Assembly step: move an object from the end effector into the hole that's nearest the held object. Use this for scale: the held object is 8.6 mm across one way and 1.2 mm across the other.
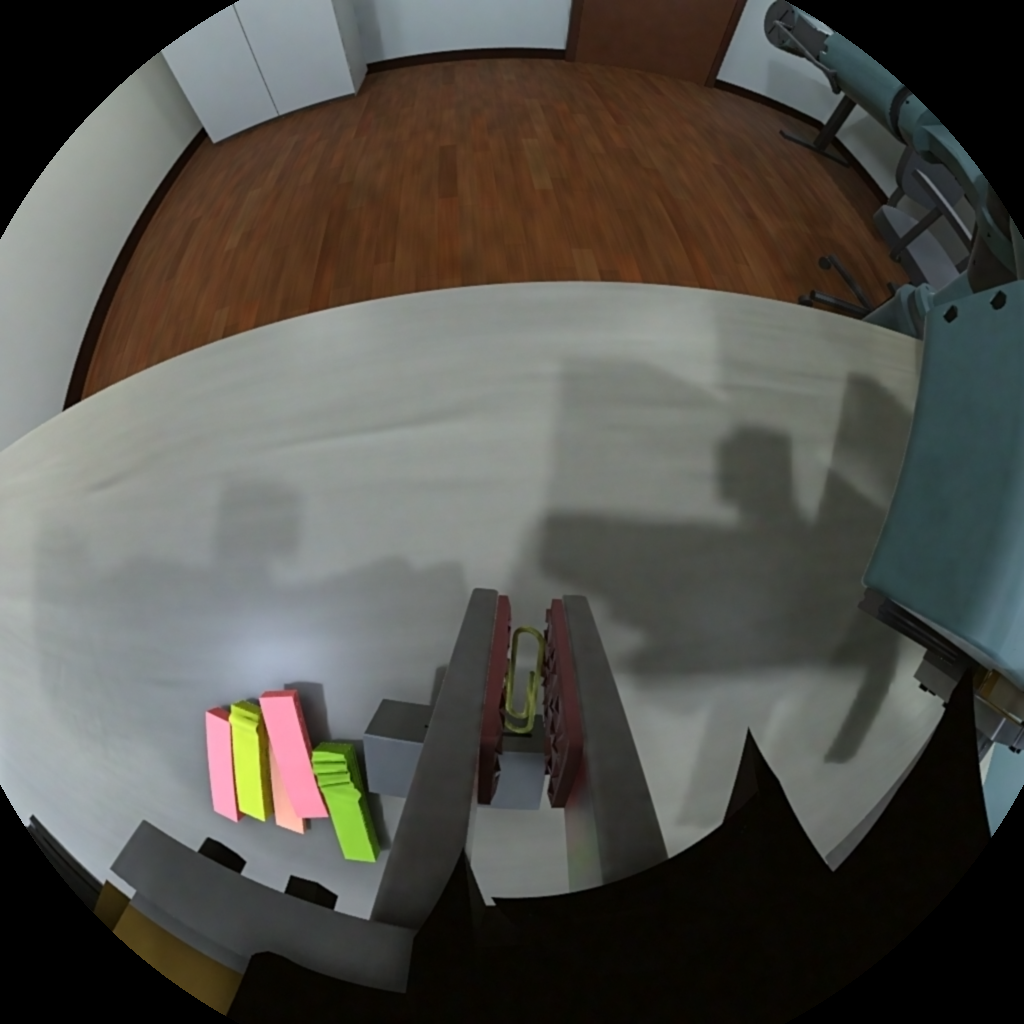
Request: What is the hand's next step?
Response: Swing the object's back end 14° away from the camera, pivoting on its leading end. Turn it 26° counterclockwise, as seen from its back end. Move the object 2 mm away from the camera. Then slide it straight in.
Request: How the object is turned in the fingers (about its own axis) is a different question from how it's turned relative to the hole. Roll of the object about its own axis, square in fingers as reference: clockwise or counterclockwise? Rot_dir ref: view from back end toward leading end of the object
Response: Clockwise
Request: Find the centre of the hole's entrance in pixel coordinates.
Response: (514, 734)
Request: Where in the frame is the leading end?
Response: (515, 730)
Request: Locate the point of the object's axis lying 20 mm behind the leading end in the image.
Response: (522, 673)
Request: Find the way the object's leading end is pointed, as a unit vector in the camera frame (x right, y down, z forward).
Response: [-0.07, 0.94, 0.32]
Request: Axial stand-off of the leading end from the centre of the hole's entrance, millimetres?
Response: 3 mm
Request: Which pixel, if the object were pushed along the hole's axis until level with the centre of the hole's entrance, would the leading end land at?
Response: (514, 738)
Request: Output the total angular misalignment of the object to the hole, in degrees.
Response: 14
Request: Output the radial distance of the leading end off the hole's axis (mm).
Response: 2
